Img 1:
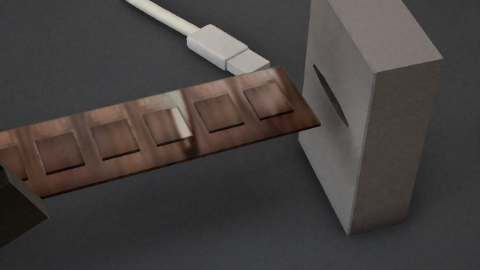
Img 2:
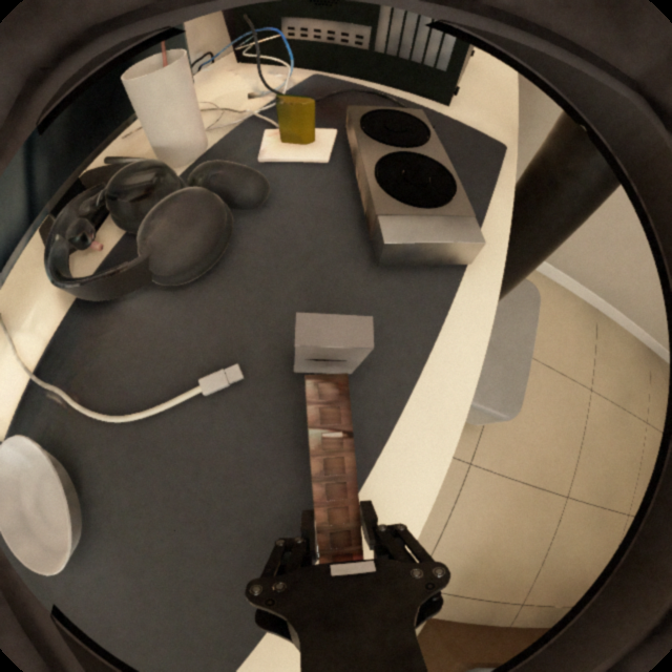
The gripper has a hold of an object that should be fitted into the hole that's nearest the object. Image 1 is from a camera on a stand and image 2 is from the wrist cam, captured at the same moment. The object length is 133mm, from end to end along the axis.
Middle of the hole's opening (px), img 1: (330, 94)
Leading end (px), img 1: (300, 94)
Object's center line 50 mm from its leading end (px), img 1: (143, 133)
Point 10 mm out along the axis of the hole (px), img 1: (299, 101)
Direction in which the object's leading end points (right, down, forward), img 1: [0.92, -0.24, 0.30]
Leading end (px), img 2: (326, 374)
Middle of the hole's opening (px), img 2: (326, 360)
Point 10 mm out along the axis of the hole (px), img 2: (326, 375)
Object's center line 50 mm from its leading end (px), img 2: (332, 452)
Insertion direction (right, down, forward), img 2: [0.00, -0.95, 0.32]
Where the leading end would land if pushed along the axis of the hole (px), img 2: (326, 359)
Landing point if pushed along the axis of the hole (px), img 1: (330, 88)
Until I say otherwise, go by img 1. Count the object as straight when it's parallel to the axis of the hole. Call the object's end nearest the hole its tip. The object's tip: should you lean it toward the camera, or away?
toward
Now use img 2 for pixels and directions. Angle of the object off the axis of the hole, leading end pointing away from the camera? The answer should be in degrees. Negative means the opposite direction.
+1
